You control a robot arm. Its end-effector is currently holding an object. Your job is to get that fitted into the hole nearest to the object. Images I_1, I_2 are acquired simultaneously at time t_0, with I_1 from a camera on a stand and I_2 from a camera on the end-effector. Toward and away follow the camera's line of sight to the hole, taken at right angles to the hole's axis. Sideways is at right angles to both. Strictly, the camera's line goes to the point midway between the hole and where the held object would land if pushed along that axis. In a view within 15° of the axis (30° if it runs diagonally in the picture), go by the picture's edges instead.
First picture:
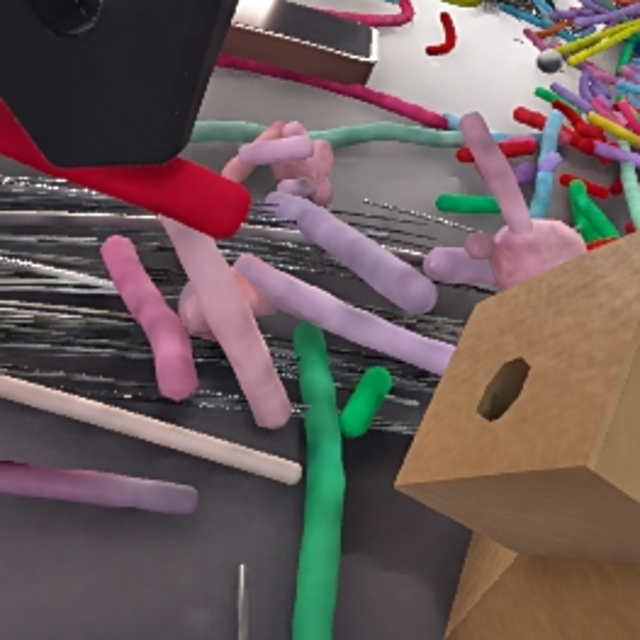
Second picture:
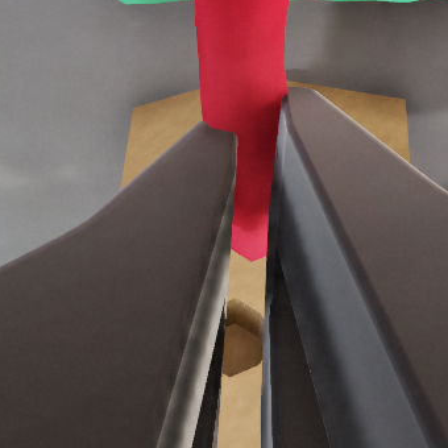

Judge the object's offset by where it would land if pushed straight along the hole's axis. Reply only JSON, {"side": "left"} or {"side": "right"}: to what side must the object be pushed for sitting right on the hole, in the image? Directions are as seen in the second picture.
{"side": "left"}

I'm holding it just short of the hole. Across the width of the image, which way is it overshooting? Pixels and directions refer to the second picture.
To the right.

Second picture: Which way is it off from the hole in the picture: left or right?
Right

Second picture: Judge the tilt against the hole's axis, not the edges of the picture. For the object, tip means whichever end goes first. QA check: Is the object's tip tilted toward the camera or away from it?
The tip is tilted 4° toward the camera.

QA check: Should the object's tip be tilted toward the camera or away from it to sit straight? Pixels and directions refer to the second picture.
The tip should be tilted 4° away from the camera.

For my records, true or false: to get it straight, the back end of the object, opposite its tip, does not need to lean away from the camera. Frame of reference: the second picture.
True
